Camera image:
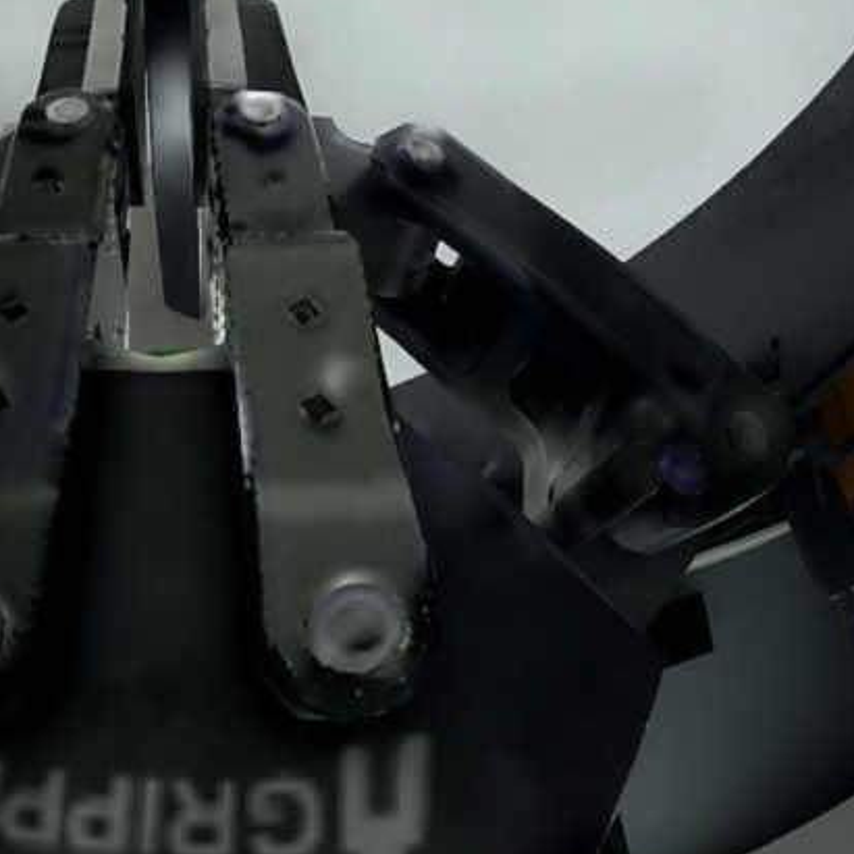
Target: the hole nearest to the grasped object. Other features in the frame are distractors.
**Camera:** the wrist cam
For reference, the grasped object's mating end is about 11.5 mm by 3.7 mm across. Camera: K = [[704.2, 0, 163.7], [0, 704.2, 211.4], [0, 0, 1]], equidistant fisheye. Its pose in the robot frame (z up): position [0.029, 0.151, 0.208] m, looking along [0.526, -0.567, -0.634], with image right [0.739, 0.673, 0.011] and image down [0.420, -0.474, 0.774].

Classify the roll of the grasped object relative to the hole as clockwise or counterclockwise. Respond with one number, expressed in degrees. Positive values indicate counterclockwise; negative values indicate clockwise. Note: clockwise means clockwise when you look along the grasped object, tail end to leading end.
-29

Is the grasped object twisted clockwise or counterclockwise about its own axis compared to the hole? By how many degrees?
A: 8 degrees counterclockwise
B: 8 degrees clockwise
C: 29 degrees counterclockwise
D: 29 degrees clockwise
D

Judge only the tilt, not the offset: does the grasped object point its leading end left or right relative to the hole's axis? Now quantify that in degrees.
1 degree right

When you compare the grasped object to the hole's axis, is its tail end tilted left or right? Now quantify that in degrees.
1 degree left

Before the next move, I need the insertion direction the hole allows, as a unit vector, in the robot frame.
[0.69, -0.72, 0.00]

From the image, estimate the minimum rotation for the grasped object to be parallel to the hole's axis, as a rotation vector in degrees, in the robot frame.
[3, 3, -1]

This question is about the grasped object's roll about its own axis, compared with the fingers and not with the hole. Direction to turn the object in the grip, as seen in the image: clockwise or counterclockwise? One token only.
counterclockwise

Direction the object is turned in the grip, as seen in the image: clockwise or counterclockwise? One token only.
clockwise

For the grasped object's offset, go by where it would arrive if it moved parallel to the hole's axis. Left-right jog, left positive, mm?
3.8 mm

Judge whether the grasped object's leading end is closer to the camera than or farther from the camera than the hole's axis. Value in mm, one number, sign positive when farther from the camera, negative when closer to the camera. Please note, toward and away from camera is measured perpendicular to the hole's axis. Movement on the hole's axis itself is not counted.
-0.2

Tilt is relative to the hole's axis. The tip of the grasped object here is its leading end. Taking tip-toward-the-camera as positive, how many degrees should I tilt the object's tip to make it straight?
-5 degrees

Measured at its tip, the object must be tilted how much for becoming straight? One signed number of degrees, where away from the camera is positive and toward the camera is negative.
+5°

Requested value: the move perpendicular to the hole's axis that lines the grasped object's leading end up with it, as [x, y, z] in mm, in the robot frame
[-2.7, -2.6, -0.2]

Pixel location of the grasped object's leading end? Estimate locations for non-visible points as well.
(185, 310)

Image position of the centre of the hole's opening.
(172, 358)

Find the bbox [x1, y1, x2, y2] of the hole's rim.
[150, 350, 194, 367]

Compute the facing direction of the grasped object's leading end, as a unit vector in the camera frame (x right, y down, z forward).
[0.04, 0.69, 0.72]

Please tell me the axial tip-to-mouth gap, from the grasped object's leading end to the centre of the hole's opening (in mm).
27.8

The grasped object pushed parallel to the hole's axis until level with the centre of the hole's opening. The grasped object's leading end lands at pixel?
(185, 359)

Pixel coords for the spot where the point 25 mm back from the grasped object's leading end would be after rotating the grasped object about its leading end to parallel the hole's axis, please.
(185, 254)

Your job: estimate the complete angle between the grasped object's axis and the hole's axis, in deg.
5
